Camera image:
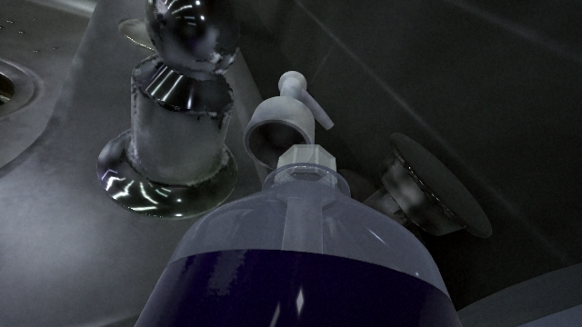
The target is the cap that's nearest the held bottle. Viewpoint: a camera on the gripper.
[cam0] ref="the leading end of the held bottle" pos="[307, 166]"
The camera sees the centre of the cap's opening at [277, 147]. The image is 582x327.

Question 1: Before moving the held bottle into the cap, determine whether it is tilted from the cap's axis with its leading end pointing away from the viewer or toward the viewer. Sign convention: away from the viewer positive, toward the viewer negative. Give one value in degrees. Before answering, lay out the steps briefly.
If it were straight, the held bottle would be seen about 46° from end-on
It's seen about 43° from end-on
Its tail end leans 46 - 43 = 3° toward the viewer, so its leading end points away from the viewer
Final answer: 3
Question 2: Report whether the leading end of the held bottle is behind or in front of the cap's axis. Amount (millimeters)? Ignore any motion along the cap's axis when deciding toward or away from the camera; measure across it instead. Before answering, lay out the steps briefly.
Leading end at [307, 166], cap at [277, 147]
Gap along the axis ≈ 5.9 mm
Pushed straight in, it lands at [308, 153]
Its miss has a component of 1.3 px away from the viewer
Scale that way ≈ 2.2 px/mm
Offset = 1.3 / 2.2 = 0.6 mm
Final answer: behind, 0.6 mm
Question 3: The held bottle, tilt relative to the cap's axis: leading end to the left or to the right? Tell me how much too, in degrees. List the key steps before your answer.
Leading end at [307, 166]
30 mm back along its center line: [300, 262]
If it were straight, that would be at [298, 264]
The difference has a component of 1.7 px to the right
At about 4.67 px/mm, that's 1.7 / 4.67 = 0.4 mm
Its tail end leans asin(0.4 / 30) = 1° that way, so its leading end points to the left
Final answer: left, 1 degree
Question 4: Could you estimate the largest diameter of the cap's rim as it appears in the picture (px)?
59 px
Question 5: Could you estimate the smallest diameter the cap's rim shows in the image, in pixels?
44 px
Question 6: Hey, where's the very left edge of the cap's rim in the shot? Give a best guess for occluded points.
[248, 142]
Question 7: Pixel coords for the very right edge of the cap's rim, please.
[307, 152]
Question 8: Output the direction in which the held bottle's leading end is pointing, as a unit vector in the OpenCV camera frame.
[0.10, -0.67, 0.74]
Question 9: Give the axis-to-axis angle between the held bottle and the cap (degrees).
3 degrees
